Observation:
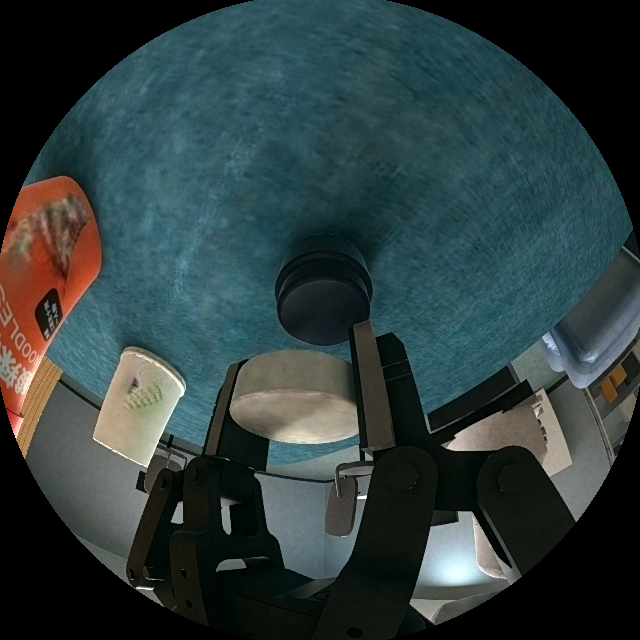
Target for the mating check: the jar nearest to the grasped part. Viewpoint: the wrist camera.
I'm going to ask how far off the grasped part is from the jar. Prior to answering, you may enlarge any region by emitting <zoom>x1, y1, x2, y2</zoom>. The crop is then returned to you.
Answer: <zoom>190, 240, 440, 490</zoom>
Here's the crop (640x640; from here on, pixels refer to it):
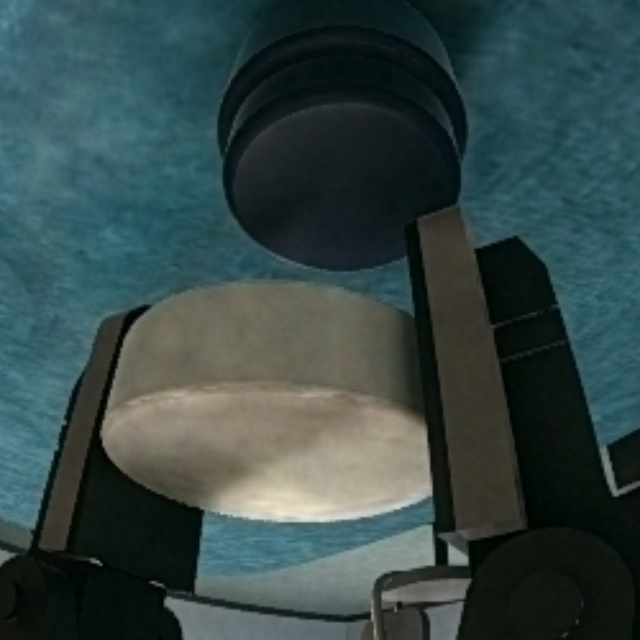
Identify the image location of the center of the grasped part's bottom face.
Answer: (285, 381)
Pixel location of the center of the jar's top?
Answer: (341, 197)
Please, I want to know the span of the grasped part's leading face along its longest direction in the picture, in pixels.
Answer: 327 px
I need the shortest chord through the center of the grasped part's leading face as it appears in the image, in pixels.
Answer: 168 px
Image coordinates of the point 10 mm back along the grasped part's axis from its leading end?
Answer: (280, 455)
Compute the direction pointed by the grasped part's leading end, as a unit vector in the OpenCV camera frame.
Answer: [0.01, -0.68, 0.74]
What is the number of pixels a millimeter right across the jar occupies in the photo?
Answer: 7.1
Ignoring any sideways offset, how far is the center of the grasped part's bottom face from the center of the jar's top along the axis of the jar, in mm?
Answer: 24.9 mm
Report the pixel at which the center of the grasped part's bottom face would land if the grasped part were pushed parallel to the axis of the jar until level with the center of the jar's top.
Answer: (296, 236)
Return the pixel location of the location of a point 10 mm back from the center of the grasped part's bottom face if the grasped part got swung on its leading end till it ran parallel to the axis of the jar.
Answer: (279, 455)
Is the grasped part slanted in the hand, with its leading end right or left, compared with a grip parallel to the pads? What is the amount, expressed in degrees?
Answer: 0°
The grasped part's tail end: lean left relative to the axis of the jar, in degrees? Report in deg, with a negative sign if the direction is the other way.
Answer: -1
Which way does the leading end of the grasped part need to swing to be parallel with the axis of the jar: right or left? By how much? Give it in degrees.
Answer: Right, 1°
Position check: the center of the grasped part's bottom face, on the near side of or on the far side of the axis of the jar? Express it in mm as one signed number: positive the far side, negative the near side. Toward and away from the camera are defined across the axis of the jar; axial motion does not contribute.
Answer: +8.4
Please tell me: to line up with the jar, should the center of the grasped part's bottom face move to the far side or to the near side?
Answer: Near side
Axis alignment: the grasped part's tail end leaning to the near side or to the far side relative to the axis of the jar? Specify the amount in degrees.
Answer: Far side, 1°
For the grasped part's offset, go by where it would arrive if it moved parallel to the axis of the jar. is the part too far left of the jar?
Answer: yes
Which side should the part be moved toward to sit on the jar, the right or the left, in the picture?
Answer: right
